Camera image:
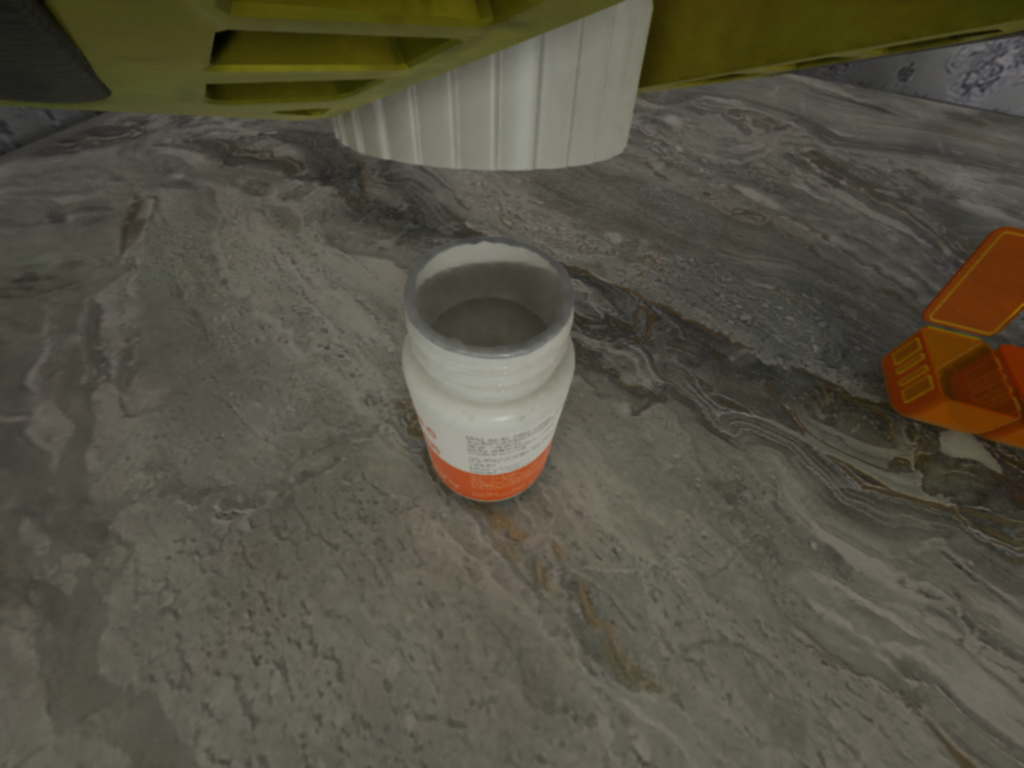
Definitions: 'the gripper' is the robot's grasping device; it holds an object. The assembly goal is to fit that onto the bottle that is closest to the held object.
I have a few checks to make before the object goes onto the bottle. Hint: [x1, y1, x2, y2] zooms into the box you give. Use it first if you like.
[240, 0, 700, 460]
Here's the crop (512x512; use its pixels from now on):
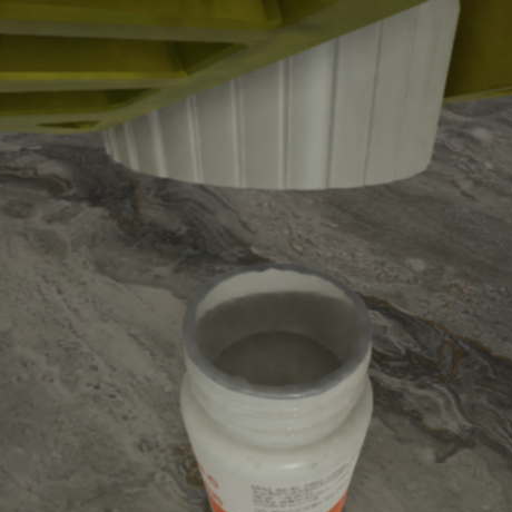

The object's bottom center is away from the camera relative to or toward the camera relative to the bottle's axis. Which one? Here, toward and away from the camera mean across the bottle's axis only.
away

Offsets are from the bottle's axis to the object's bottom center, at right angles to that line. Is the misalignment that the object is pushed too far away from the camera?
Yes

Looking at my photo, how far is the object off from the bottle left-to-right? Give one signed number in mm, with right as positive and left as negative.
-0.9 mm

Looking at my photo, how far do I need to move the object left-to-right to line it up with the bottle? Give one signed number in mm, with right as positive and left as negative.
+0.9 mm

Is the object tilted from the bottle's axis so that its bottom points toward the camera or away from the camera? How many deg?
toward, 14°

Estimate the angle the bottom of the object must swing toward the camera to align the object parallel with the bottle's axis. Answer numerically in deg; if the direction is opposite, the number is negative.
-14
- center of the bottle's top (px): x=278, y=320
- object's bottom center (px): x=272, y=148
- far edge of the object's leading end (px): x=272, y=123
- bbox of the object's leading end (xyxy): [107, 123, 429, 190]
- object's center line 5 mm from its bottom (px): x=271, y=101
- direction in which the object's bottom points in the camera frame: [-0.04, 0.74, 0.67]

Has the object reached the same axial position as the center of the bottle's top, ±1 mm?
no
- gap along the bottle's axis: 28.7 mm
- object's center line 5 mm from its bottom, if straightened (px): x=271, y=104
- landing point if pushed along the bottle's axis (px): x=273, y=314
